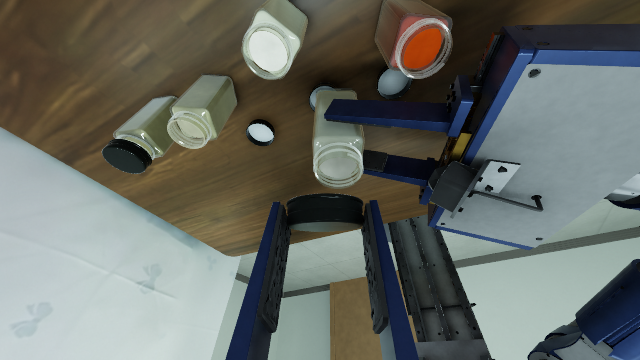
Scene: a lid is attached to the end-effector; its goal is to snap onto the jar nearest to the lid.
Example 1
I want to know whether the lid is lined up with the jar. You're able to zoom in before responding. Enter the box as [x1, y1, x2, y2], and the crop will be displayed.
[170, 20, 410, 260]
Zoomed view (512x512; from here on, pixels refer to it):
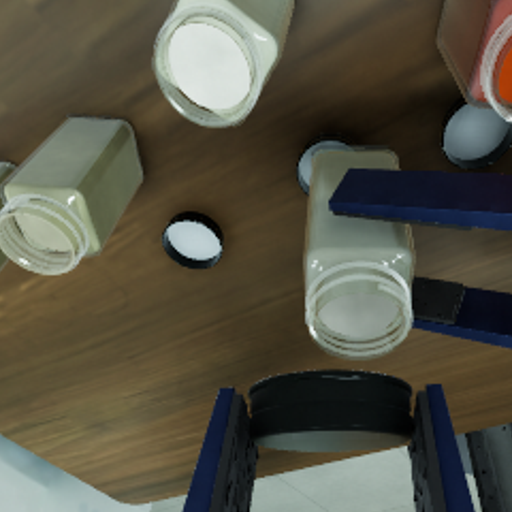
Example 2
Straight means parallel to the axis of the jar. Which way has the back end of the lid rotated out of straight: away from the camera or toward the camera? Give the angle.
Away from the camera, 23°
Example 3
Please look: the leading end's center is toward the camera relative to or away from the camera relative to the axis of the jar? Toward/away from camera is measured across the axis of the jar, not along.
Toward
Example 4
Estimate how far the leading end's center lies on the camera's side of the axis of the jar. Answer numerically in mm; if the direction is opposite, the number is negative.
20
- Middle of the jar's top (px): (359,328)
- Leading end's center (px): (330,392)
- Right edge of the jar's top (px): (411,327)
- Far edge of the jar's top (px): (359,362)
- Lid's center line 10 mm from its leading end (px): (330,431)
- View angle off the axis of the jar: 45 degrees
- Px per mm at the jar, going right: 2.9
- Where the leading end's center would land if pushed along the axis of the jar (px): (331,284)
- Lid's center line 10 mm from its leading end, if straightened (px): (329,425)
